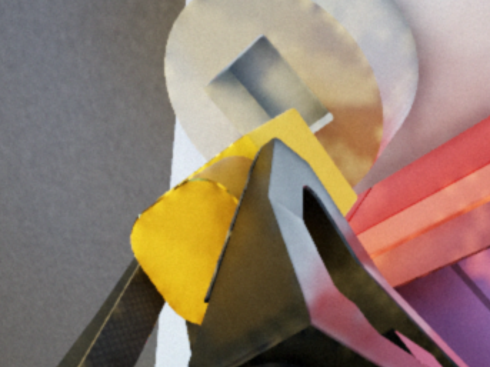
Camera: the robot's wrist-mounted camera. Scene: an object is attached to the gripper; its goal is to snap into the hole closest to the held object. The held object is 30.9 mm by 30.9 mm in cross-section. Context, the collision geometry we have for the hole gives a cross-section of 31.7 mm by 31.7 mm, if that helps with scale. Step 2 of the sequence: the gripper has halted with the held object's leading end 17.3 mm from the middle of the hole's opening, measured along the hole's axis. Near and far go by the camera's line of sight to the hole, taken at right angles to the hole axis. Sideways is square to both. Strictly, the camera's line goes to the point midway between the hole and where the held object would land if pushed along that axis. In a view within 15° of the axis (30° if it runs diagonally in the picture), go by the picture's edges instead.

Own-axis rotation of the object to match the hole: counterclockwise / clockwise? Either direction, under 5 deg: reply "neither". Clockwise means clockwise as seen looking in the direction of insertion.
neither

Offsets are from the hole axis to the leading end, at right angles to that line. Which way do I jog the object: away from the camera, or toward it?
toward

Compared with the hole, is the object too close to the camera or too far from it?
Too far

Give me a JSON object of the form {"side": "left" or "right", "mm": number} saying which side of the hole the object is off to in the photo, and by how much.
{"side": "right", "mm": 20}

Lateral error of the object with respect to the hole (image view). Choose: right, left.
Right

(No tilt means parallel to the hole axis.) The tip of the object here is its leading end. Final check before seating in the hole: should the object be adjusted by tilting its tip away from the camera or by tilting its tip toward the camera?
It should be adjusted by tilting its tip 20.6° toward the camera.

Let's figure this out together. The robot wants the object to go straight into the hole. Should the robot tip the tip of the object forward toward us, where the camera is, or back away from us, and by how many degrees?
Forward toward us, 20.6 degrees.

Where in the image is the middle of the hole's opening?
(265, 102)

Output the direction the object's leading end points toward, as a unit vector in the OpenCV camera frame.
[0.35, -0.26, 0.90]

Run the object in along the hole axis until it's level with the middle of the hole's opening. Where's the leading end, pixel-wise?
(309, 151)

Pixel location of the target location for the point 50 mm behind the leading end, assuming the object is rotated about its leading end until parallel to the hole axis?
(186, 295)
